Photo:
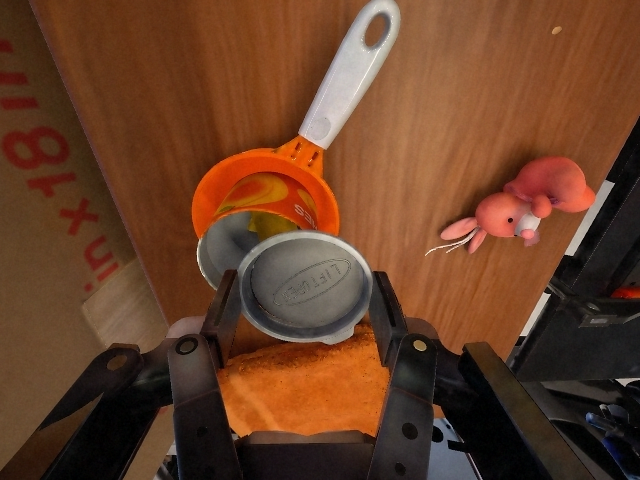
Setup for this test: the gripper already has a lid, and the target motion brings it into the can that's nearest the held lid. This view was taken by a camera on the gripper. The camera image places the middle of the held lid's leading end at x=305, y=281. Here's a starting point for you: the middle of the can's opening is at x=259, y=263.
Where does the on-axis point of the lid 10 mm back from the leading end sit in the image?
x=305, y=294

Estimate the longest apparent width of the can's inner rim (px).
119 px

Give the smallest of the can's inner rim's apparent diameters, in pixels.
94 px

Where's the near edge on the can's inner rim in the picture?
x=263, y=211

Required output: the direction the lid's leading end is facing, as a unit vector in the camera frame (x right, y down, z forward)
[-0.04, -0.47, 0.88]

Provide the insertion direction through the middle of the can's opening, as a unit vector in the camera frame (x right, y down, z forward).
[-0.03, -0.53, 0.85]

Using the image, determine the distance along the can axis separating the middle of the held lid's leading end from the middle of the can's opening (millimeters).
11.5 mm

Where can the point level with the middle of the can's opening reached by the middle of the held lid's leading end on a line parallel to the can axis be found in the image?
x=305, y=267

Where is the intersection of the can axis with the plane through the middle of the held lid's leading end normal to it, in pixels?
x=256, y=277

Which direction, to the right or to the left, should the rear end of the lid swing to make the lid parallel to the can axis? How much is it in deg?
Right, 0.3°

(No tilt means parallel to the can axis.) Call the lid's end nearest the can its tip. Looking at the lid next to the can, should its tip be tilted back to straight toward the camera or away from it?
Its tip should be tilted back toward the camera.

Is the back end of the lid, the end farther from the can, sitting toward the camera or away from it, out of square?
Toward the camera

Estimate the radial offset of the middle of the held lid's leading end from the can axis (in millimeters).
24.6 mm
